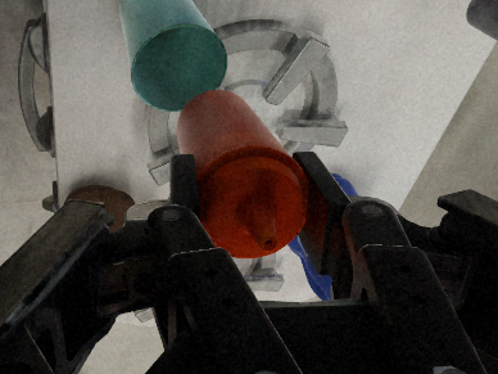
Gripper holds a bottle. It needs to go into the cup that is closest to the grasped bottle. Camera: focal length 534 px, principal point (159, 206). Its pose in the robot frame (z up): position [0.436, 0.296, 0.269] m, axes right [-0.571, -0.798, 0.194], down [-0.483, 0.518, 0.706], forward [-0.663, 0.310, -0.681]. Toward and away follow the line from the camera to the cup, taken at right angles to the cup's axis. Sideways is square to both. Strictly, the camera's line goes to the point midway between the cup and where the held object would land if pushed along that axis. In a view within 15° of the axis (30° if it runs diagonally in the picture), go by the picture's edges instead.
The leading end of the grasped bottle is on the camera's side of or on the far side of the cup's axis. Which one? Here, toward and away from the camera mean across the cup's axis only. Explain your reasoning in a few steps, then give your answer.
Leading end at (215, 128), cup at (180, 70)
Gap along the axis ≈ 41.5 mm
Pushed straight in, it lands at (192, 76)
Its miss has a component of 10.0 px away from the camera
Scale that way ≈ 1.75 px/mm
Offset = 10.0 / 1.75 = 5.7 mm
Final answer: far side

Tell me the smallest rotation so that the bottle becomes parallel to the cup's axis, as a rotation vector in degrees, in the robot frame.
[-6, -24, 0]

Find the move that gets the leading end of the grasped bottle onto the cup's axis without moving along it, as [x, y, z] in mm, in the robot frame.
[6.7, 3.0, 0.0]

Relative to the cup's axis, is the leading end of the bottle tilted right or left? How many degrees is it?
0 degrees

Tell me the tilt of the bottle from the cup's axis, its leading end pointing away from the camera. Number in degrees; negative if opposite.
24

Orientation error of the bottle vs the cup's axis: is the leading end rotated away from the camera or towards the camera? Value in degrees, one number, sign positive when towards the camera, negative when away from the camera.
-24

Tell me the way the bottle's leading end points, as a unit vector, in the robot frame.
[-0.40, 0.10, -0.91]

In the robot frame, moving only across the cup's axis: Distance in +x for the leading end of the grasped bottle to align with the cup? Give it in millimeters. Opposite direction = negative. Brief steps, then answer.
Move right ≈ -4.5 mm, along [-0.24, -0.97, 0.00]
Move away from the camera ≈ -5.7 mm, along [-0.97, 0.24, 0.00]
x: -4.5 × -0.24 + -5.7 × -0.97 = 6.6 mm
Final answer: 6.6
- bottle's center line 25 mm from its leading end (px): (223, 145)
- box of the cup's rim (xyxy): [134, 26, 225, 110]
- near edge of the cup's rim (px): (163, 31)
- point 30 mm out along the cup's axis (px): (195, 107)
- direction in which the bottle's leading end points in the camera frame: [-0.02, -0.40, 0.92]
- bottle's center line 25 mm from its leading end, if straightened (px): (232, 166)
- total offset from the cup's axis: 7.3 mm
